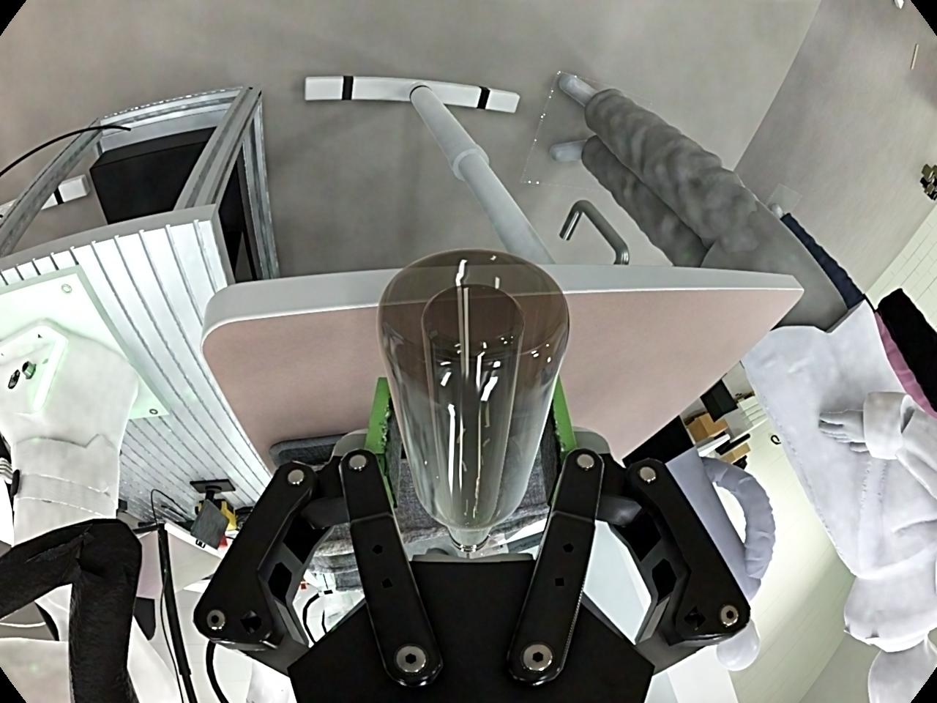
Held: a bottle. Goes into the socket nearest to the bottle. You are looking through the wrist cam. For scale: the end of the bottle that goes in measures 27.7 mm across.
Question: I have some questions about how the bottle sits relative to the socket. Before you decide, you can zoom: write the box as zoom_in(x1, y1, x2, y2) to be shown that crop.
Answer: zoom_in(360, 460, 550, 650)
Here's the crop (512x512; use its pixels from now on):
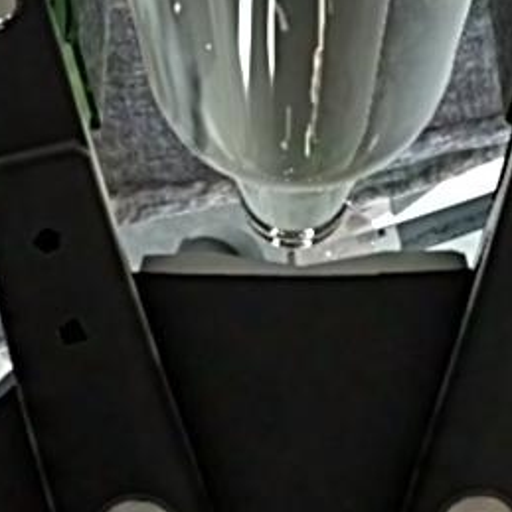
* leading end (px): (294, 203)
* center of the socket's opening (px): (220, 267)
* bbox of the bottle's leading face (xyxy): [243, 156, 346, 250]
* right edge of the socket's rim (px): (266, 269)
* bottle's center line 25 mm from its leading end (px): (295, 171)
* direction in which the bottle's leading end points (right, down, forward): [0.00, 0.70, 0.72]
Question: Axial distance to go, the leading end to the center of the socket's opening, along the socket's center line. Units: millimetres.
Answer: Can't tell exactly when looking along the axis: probably 109 to 149 mm. A look from the side would settle it.
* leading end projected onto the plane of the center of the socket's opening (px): (208, 266)
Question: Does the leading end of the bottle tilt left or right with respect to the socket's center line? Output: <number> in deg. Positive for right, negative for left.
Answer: 13.3
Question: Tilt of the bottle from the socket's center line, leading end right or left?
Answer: right
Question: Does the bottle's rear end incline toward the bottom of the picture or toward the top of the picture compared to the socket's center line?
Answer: up
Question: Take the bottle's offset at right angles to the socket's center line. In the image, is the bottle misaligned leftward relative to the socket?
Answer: Yes
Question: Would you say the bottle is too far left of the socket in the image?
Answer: Yes
